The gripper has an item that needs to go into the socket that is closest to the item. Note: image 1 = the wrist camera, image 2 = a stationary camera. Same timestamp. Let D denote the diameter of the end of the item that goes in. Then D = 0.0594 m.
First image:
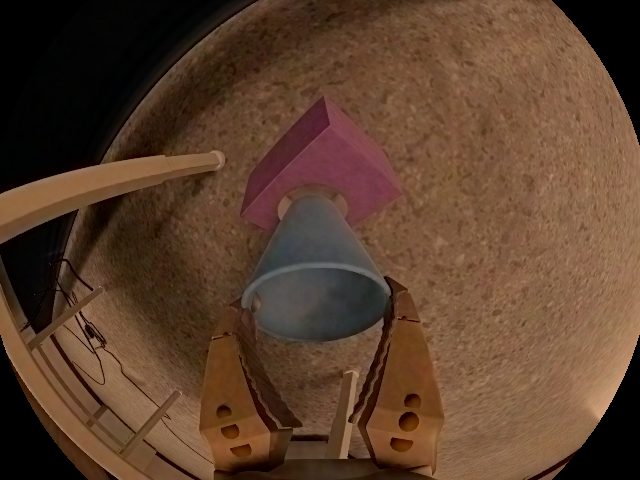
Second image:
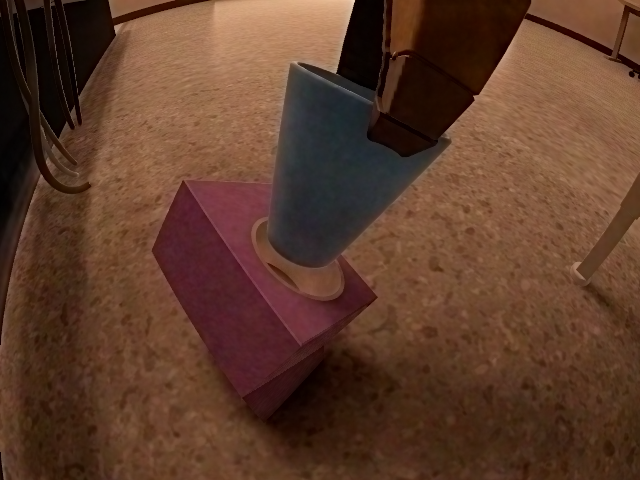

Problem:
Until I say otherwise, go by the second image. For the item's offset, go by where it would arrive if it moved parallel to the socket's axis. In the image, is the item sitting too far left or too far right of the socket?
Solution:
Left
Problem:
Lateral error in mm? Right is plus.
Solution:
-3.9 mm
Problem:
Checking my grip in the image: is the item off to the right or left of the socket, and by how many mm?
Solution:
Left, 3.9 mm
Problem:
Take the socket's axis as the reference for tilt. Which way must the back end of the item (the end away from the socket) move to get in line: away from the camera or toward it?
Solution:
Away from the camera
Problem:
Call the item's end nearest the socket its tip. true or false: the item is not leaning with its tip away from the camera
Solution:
false
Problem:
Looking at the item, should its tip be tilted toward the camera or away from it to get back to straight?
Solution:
toward
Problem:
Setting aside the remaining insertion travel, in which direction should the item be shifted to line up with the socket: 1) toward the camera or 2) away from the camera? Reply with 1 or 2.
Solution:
2
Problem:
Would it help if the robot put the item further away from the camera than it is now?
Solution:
Yes
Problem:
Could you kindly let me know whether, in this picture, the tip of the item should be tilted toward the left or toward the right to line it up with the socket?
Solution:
The tip should be tilted toward the left.
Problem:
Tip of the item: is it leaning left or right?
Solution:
Right.
